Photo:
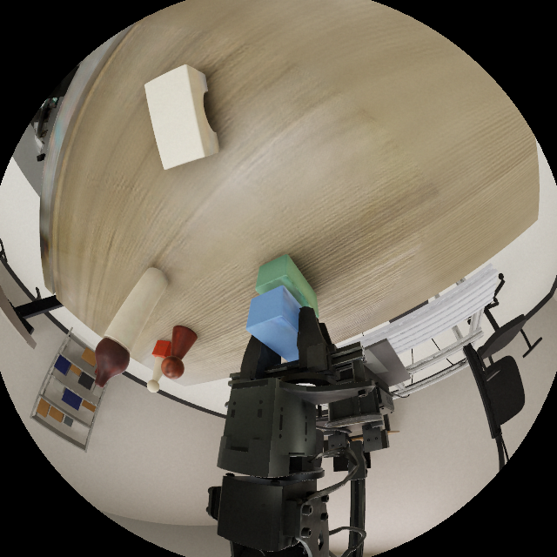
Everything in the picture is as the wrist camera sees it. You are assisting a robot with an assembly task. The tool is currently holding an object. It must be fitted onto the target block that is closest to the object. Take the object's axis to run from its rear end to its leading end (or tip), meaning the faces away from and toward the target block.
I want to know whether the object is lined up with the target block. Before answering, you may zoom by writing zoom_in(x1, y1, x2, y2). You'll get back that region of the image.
zoom_in(210, 220, 330, 340)
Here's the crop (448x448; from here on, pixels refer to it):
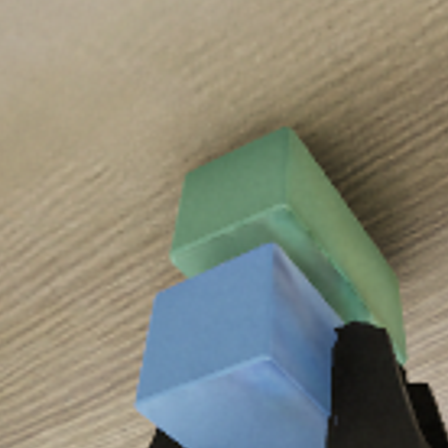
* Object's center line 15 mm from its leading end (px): (293, 411)
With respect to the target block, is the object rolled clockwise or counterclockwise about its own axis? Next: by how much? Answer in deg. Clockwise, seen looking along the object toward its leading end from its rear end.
1 degree clockwise
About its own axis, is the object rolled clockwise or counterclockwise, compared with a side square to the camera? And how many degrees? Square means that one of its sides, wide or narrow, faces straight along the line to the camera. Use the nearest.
32 degrees counterclockwise
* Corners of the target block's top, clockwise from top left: (162, 259), (278, 201), (413, 363), (309, 401)
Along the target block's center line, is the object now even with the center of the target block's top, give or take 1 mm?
No
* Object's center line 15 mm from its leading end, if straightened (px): (293, 411)
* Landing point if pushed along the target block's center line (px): (294, 315)
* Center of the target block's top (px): (296, 316)
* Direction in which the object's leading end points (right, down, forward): [0.04, -0.65, 0.76]
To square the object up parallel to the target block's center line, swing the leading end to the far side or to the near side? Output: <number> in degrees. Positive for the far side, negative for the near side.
0
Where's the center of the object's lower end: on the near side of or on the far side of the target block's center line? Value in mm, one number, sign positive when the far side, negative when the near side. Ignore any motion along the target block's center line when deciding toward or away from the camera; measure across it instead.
-0.2
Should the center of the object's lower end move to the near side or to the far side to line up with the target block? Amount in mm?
0.2 mm to the far side
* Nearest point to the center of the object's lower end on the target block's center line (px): (295, 354)
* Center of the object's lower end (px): (294, 353)
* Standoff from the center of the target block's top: 10.9 mm
